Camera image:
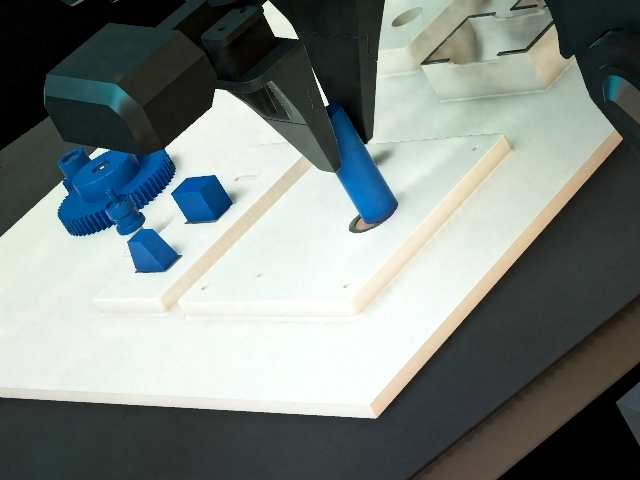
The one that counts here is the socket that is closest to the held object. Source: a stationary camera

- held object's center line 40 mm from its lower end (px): [334, 133]
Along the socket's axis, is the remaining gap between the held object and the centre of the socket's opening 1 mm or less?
yes
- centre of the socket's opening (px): [372, 216]
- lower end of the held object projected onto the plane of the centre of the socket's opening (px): [381, 213]
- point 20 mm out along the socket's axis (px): [349, 177]
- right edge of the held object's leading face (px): [398, 203]
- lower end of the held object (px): [381, 213]
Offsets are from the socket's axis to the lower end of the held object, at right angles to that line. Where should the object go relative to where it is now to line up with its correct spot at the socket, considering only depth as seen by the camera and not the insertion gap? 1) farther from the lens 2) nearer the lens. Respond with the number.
1
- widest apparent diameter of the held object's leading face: 39 px
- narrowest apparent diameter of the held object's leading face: 15 px
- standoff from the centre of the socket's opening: 0 mm
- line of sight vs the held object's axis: 67°
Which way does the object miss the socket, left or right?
right
